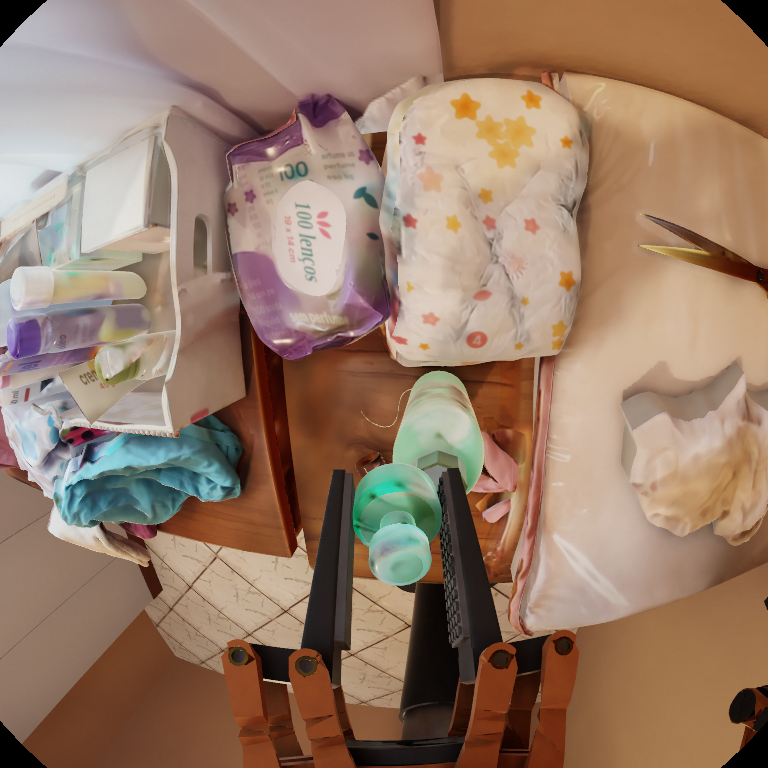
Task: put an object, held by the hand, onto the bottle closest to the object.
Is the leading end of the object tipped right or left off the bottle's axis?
Left
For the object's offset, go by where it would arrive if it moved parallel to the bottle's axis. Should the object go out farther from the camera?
Yes
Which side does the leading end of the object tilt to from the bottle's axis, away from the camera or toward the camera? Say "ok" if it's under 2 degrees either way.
ok
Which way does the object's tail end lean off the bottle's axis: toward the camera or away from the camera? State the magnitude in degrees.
Toward, 1 degree
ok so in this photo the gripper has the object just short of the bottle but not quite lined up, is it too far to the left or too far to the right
too far to the left
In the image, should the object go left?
No
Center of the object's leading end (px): (395, 499)
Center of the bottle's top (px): (438, 488)
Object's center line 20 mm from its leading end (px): (397, 527)
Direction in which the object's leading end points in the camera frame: [-0.01, -0.21, 0.98]
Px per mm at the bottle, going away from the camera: 1.8
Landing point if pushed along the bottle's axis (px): (402, 471)
